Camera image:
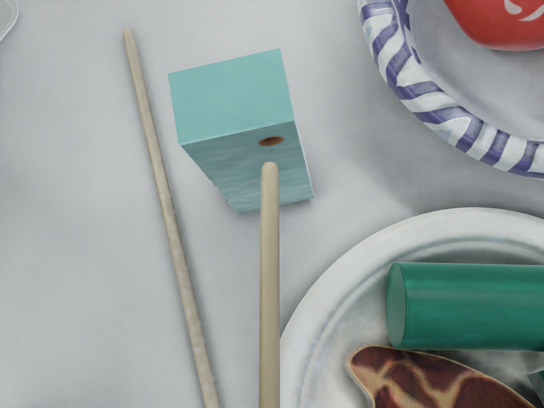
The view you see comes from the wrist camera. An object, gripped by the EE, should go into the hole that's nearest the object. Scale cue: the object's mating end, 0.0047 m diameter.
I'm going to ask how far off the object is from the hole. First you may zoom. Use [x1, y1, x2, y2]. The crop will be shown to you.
[210, 100, 350, 240]
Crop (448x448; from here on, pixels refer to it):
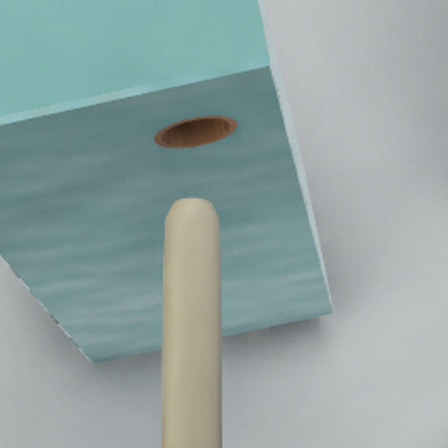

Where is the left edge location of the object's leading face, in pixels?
(165, 206)

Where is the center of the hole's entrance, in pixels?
(195, 132)

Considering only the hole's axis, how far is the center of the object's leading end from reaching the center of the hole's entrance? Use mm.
7.3 mm

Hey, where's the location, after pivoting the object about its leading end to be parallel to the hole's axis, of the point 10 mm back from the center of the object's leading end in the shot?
(214, 321)

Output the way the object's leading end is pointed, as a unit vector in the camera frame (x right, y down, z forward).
[0.00, -0.95, 0.32]

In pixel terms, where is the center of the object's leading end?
(192, 205)

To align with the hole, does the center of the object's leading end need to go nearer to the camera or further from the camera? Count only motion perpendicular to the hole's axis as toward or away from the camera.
further

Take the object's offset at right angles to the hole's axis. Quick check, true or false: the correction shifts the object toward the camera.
False

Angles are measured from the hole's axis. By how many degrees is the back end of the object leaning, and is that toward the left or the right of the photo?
10°, toward the left.

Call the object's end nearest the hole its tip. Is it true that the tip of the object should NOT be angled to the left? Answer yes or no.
no

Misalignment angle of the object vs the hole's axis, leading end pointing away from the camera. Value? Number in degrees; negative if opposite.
5

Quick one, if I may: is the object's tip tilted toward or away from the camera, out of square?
Away

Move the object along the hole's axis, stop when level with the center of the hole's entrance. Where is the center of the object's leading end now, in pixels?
(176, 123)
